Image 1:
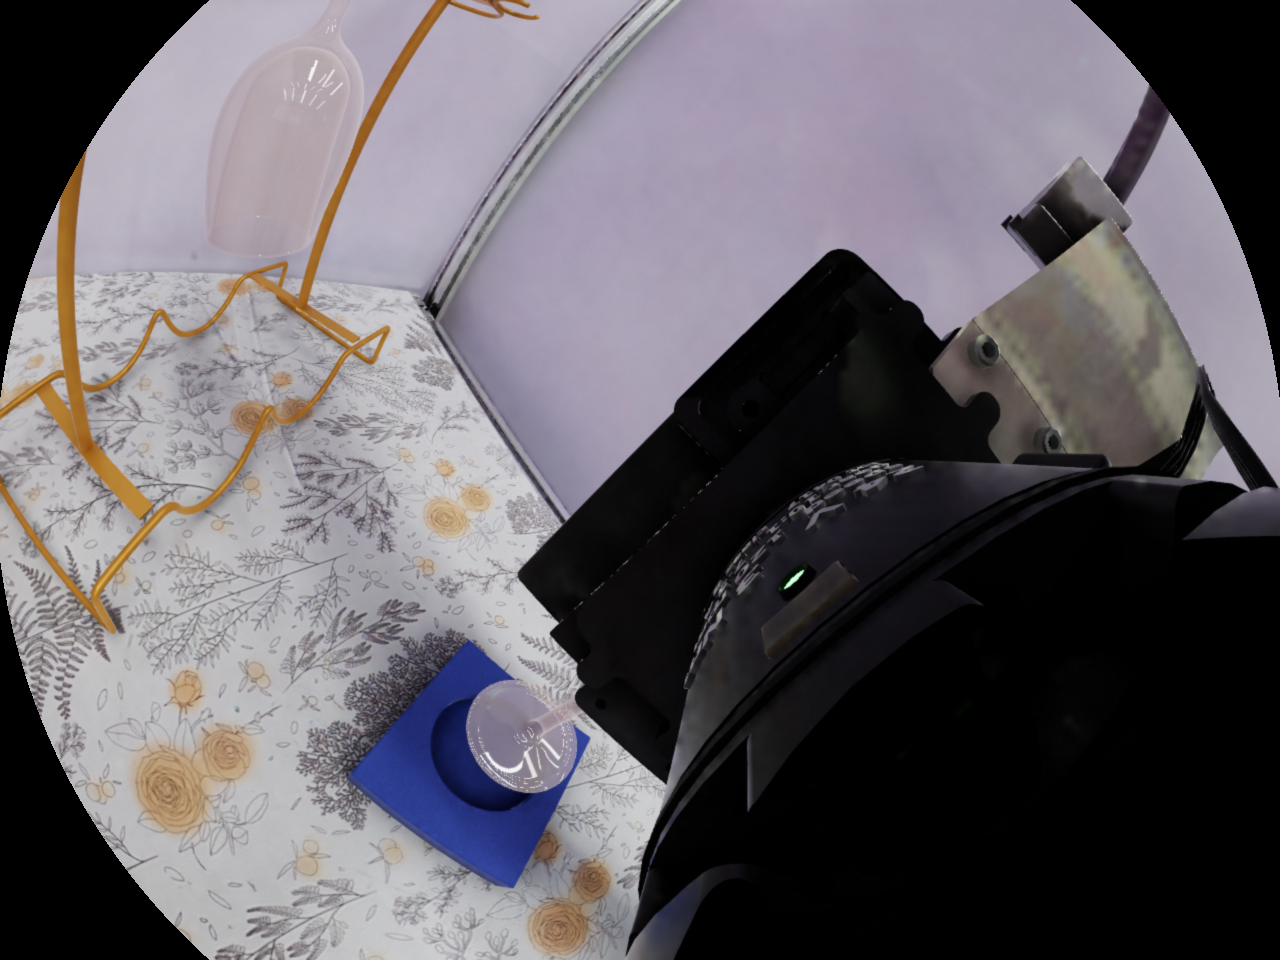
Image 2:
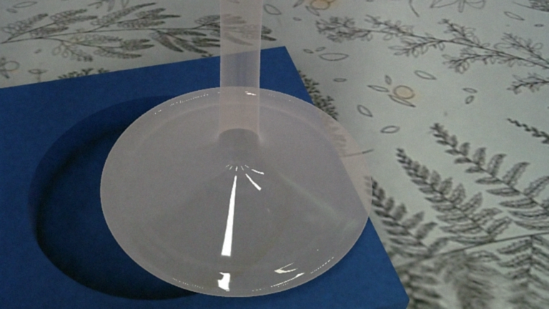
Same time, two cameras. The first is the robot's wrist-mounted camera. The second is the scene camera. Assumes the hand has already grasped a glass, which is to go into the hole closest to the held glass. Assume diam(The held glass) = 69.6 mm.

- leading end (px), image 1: x=523, y=735
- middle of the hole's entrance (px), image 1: x=491, y=751
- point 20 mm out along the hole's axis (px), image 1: x=505, y=744
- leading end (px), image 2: x=238, y=181
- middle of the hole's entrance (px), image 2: x=163, y=183
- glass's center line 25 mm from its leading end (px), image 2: x=239, y=111
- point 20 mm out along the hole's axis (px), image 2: x=157, y=131
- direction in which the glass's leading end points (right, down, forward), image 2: [-0.05, 0.68, 0.73]
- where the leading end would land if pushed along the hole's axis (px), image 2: x=237, y=195
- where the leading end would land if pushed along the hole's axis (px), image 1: x=518, y=737
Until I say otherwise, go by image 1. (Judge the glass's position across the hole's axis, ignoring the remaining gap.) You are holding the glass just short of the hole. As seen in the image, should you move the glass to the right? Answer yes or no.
No
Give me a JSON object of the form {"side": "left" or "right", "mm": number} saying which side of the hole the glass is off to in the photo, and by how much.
{"side": "right", "mm": 15.1}
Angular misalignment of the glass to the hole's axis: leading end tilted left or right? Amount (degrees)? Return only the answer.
0°
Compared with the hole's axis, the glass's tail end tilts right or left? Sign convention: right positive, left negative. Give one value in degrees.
0
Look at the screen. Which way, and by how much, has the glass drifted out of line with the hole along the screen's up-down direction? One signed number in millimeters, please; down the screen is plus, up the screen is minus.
-13.7 mm
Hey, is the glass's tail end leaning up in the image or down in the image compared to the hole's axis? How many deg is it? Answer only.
0°
